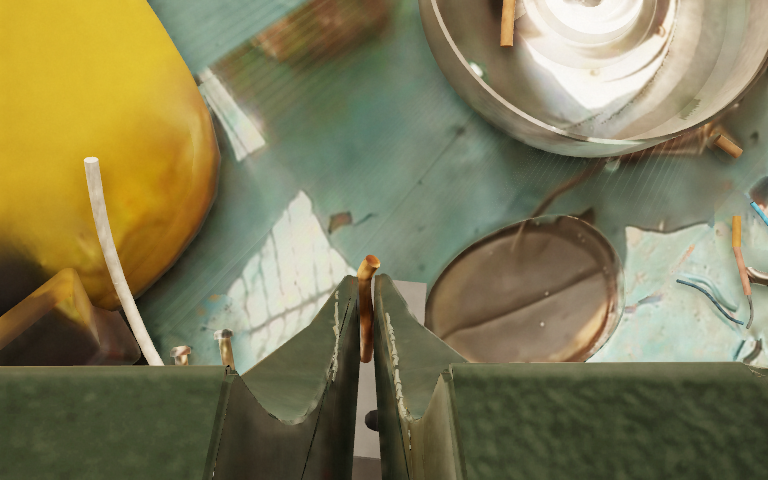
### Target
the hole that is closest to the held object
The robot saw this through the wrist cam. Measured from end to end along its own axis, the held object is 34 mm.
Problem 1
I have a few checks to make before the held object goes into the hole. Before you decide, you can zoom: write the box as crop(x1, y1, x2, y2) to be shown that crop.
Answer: crop(230, 230, 480, 480)
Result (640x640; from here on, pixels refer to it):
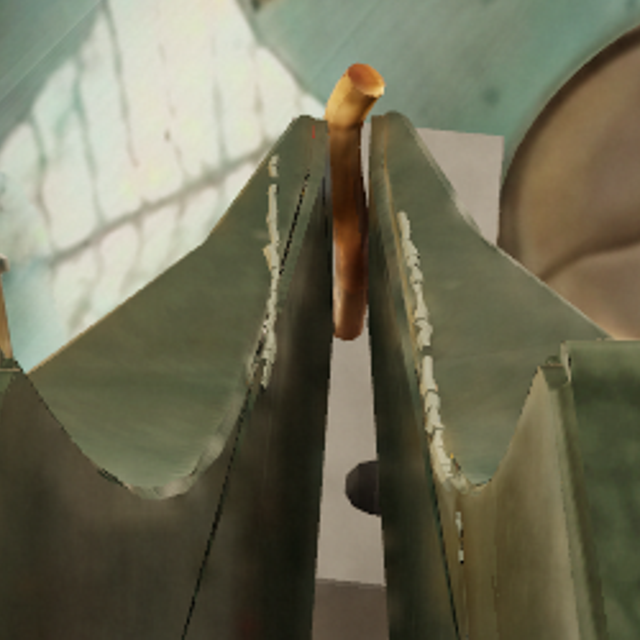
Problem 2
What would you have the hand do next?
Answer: Move the held object 4.2 mm right and 2.6 mm towards the camera. Then guide it straight in.
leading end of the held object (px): x=346, y=328
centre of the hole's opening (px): x=380, y=487
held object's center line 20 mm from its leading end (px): x=346, y=185
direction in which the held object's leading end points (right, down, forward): [-0.02, 0.76, 0.64]
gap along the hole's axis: 23.1 mm
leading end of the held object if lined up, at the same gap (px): x=388, y=351
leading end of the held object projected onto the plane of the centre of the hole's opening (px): x=342, y=464
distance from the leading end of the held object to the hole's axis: 4.9 mm
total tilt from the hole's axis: 1 degree
